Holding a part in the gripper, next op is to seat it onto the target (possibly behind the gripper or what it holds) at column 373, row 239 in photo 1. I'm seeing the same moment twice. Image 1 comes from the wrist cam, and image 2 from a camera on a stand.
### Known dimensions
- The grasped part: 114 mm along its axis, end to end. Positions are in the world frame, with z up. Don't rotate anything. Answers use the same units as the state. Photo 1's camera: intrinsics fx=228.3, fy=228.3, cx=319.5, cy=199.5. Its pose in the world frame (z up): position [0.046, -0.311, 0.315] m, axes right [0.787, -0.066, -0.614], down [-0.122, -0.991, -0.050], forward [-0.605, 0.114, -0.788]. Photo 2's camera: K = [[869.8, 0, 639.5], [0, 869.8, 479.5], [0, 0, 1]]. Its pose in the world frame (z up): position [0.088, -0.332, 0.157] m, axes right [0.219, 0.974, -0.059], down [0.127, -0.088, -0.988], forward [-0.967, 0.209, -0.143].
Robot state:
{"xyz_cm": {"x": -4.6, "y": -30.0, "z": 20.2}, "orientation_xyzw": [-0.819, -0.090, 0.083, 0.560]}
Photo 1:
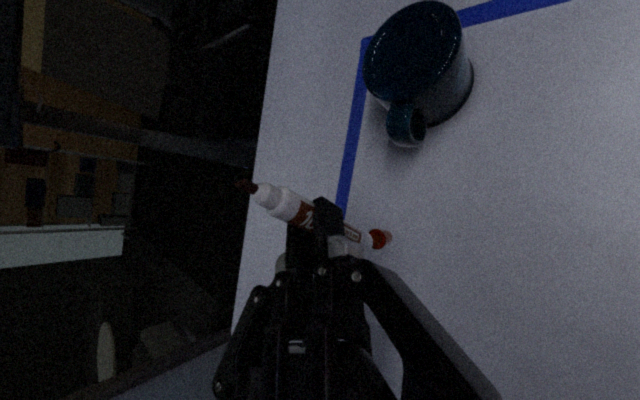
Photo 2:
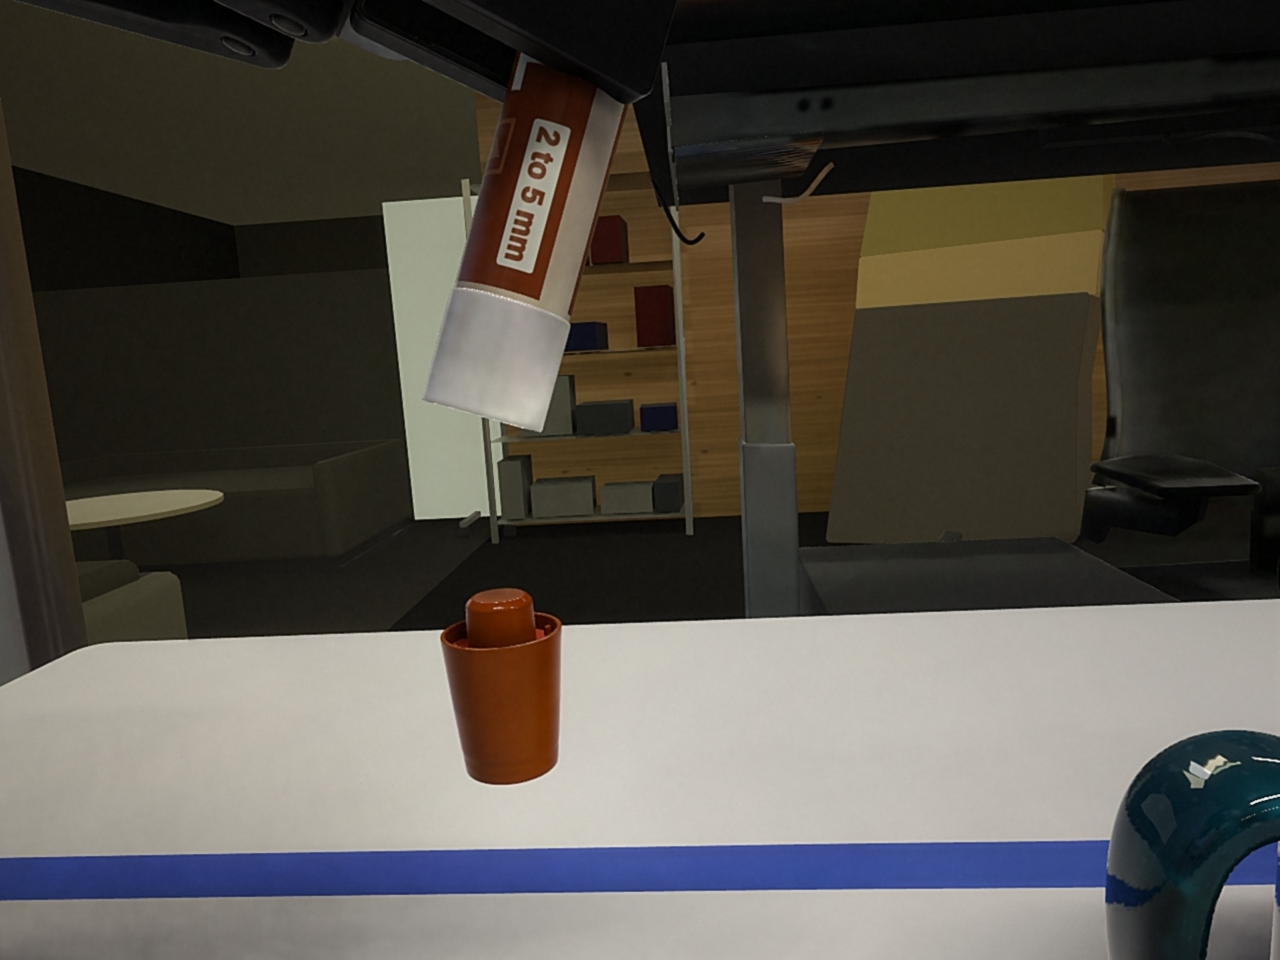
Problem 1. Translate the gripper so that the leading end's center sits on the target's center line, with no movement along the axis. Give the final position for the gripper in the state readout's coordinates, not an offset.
{"x": -5.0, "y": -30.0, "z": 20.2}

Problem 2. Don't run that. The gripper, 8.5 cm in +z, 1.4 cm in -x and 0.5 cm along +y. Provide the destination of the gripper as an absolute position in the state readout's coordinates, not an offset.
{"x": -6.0, "y": -29.5, "z": 28.7}
